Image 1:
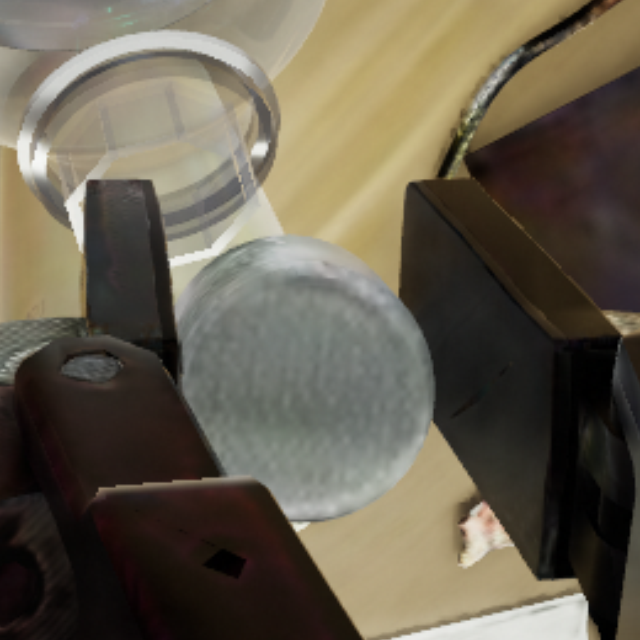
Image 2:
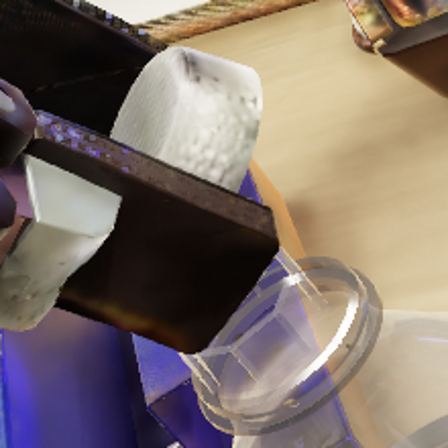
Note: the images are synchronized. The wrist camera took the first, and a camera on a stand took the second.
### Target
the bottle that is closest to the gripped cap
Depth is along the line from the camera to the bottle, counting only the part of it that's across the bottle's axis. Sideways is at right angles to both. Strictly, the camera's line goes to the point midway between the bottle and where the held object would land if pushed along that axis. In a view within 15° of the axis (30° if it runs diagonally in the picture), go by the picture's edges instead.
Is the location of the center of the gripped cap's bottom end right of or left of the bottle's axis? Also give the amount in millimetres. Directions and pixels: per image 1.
right, 7.8 mm
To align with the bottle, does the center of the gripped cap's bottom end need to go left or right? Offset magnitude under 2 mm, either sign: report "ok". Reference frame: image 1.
left
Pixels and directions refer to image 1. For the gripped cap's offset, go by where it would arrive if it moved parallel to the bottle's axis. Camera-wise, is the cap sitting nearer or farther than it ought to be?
farther
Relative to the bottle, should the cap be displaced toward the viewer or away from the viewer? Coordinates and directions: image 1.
Toward the viewer
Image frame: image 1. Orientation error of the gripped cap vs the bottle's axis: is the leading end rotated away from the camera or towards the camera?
away
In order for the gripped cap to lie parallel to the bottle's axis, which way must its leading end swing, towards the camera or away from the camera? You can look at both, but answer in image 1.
towards
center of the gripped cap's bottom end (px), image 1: (285, 358)
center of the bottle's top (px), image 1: (164, 205)
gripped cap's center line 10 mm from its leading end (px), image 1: (307, 400)
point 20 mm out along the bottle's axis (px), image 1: (203, 359)
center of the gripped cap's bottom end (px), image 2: (214, 156)
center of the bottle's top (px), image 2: (231, 300)
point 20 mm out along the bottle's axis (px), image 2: (148, 200)
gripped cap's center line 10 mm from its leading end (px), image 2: (148, 132)
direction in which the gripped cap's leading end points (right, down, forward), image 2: [0.84, 0.32, 0.43]
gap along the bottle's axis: 14.8 mm
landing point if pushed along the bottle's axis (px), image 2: (271, 229)
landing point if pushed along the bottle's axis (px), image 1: (252, 248)
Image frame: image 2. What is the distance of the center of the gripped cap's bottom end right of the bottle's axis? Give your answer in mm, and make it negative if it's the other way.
+10.4
